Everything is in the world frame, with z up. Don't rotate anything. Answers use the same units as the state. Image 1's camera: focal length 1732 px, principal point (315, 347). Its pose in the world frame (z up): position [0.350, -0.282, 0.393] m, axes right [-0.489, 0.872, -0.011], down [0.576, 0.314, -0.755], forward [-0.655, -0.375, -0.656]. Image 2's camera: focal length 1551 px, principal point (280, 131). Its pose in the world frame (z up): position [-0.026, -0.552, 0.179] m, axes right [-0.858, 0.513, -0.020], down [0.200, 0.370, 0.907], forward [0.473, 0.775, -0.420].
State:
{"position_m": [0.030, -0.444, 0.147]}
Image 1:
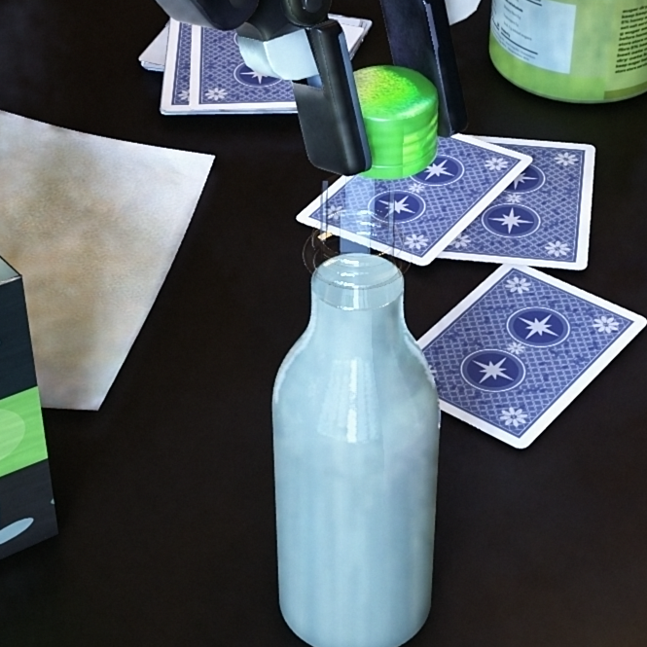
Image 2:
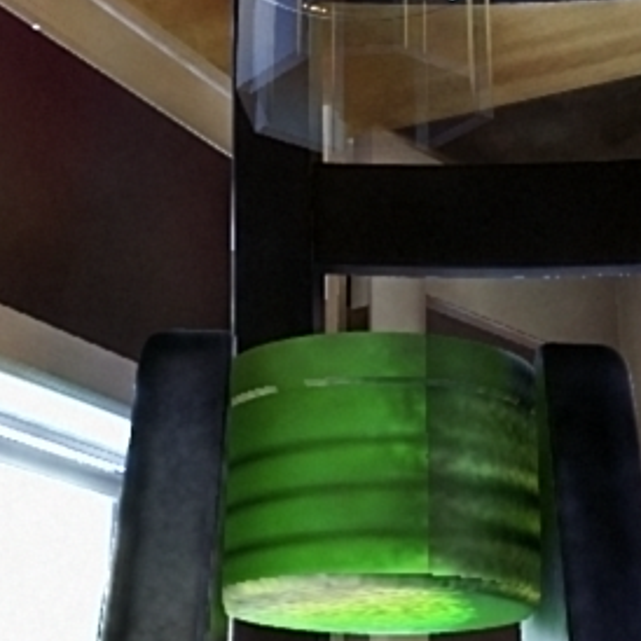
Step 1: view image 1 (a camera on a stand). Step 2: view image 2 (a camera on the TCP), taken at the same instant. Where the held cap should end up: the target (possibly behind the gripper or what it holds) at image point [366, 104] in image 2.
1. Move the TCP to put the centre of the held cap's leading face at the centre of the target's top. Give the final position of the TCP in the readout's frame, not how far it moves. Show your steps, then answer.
Now at [0.030, -0.444, 0.147]
Move by [-0.005, -0.010, -0.019]
x: 0.030 - 0.005 = 0.025
y: -0.444 - 0.010 = -0.454
z: 0.147 - 0.019 = 0.128
Final answer: [0.025, -0.454, 0.128]

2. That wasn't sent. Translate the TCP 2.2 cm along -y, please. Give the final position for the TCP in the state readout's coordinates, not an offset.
[0.030, -0.466, 0.147]
